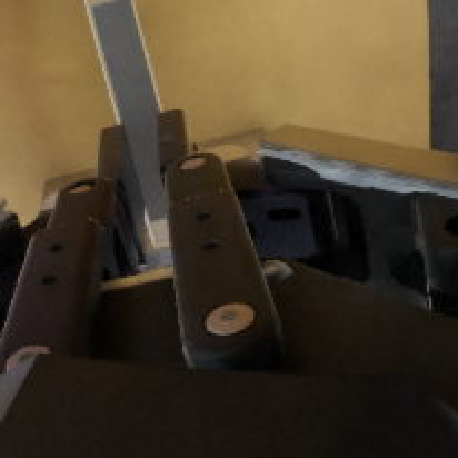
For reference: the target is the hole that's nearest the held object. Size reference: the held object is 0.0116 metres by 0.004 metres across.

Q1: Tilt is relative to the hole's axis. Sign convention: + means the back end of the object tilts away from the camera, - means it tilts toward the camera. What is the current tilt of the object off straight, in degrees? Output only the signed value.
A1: +13
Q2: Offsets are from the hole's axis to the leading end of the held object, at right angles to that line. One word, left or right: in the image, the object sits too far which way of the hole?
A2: right
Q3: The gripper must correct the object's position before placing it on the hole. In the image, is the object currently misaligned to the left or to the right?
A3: To the right
